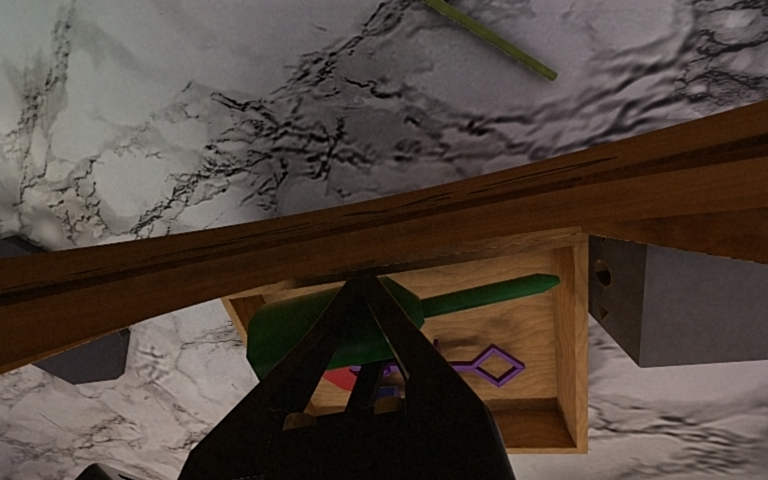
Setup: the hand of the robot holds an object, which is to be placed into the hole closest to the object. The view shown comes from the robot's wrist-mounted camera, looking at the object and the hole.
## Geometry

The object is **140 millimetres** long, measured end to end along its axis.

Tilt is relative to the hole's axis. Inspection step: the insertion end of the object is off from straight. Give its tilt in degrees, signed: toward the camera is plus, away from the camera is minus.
-6°
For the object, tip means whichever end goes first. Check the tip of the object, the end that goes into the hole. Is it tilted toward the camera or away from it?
Away from it
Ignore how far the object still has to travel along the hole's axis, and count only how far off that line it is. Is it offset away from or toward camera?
Toward
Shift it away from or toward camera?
Away
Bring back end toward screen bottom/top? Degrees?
Toward screen top, 5°
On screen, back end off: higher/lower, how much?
Lower, 5°
